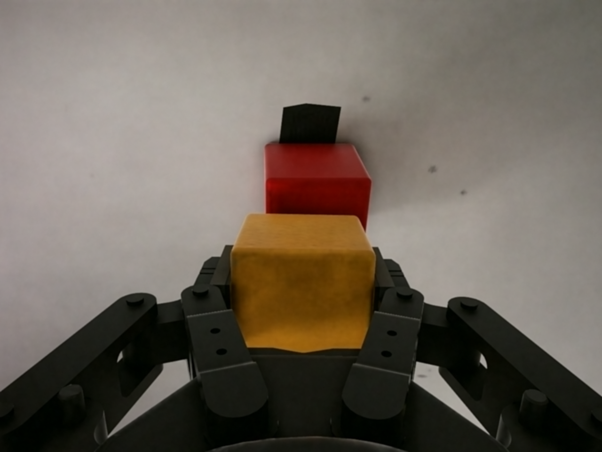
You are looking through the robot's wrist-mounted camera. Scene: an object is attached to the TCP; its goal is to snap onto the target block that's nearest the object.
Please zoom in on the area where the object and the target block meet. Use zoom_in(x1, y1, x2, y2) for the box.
zoom_in(180, 140, 440, 400)
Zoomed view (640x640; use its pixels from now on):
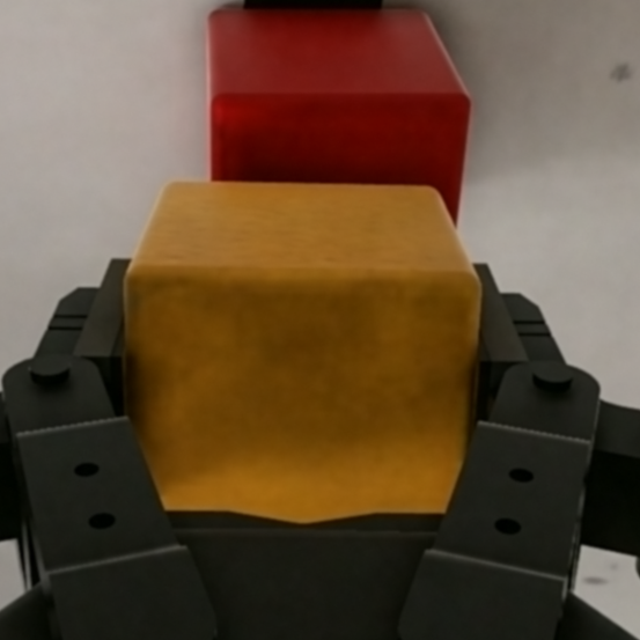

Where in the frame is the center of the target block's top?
(337, 216)

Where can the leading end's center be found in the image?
(297, 310)

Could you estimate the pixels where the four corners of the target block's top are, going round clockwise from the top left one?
(211, 100), (473, 99), (447, 318), (212, 322)

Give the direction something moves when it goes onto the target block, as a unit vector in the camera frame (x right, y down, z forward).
[-0.08, -0.50, 0.86]

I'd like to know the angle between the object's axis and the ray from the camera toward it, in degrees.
21 degrees

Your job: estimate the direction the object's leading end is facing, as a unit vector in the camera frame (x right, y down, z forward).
[0.00, -0.28, 0.96]

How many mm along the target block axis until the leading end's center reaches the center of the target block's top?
17 mm

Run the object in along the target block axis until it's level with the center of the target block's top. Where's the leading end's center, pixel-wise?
(290, 258)

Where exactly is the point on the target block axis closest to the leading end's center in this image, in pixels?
(348, 266)

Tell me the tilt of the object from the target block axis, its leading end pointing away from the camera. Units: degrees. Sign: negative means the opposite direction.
14

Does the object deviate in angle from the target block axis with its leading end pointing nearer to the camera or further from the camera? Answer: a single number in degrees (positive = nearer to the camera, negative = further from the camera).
-14

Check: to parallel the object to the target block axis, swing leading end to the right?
No

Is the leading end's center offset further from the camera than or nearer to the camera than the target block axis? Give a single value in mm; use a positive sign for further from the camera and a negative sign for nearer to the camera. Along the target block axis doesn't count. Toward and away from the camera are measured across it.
7

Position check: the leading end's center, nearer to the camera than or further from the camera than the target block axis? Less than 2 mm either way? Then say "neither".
Further
